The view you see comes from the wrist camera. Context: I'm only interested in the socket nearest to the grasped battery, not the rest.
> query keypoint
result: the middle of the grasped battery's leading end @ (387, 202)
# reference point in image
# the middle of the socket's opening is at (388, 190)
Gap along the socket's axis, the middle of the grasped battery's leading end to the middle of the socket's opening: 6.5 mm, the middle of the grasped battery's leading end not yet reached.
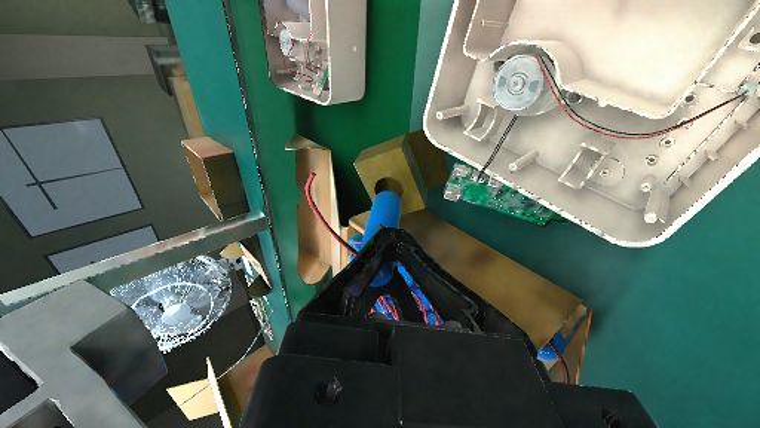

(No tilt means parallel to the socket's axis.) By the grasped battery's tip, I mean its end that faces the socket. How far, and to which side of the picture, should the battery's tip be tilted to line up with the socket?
3° to the right

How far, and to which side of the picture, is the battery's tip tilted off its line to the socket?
3° to the left
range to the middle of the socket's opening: 18.8 cm
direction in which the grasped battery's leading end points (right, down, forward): [0.12, -0.53, 0.84]

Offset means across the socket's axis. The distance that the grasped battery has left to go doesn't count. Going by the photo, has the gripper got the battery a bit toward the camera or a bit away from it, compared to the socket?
A bit away from the camera, 5 mm.

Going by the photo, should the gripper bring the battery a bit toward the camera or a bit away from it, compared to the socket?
A bit toward the camera, 5 mm.

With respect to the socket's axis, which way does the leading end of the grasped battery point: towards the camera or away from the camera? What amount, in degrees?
1° away
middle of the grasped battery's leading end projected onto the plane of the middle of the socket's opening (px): (388, 198)
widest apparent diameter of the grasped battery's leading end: 28 px
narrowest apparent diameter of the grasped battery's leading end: 24 px
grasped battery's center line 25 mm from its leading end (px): (383, 224)
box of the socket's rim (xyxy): [374, 177, 403, 203]
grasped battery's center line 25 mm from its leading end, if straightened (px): (380, 224)
